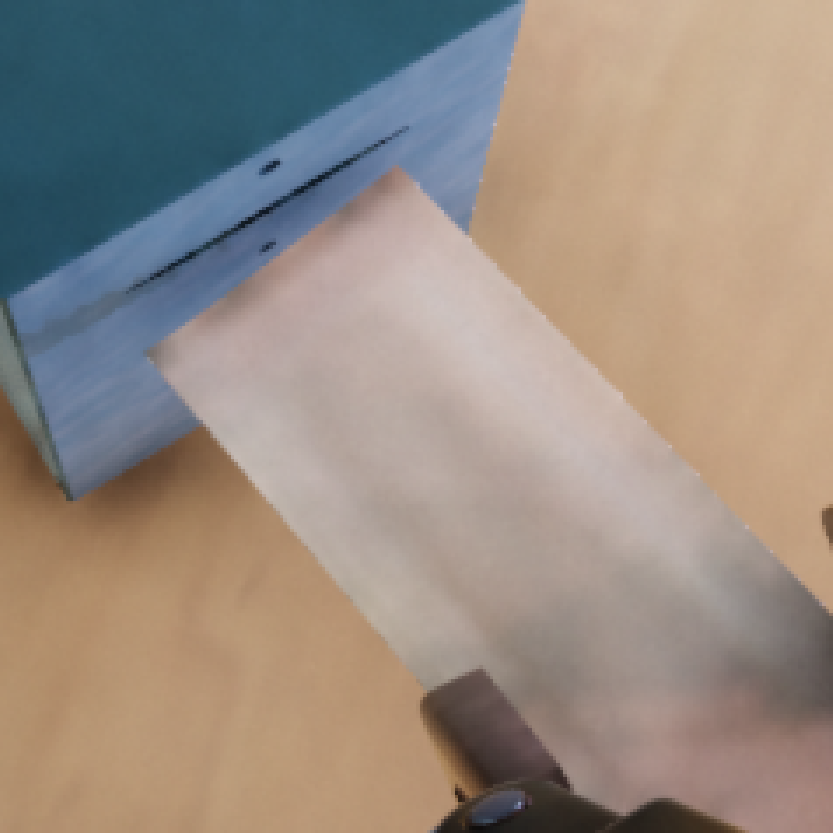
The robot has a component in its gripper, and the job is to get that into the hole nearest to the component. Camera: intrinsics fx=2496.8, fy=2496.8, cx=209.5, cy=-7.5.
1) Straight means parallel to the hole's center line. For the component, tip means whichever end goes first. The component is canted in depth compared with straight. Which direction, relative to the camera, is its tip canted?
Away from the camera
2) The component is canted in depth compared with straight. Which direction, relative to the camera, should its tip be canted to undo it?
Toward the camera
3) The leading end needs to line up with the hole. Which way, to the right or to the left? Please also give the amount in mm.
2.5 mm right
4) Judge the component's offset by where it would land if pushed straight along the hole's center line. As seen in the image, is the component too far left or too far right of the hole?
Too far left
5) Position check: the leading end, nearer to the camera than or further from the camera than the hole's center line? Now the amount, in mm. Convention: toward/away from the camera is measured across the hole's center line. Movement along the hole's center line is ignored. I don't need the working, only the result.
2.6 mm further
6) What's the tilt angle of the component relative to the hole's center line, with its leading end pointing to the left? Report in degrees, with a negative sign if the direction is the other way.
8
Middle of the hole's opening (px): (268, 209)
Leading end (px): (273, 258)
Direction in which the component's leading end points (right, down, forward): [-0.59, -0.62, 0.52]
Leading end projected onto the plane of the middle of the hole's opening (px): (252, 226)
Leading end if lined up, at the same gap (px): (289, 241)
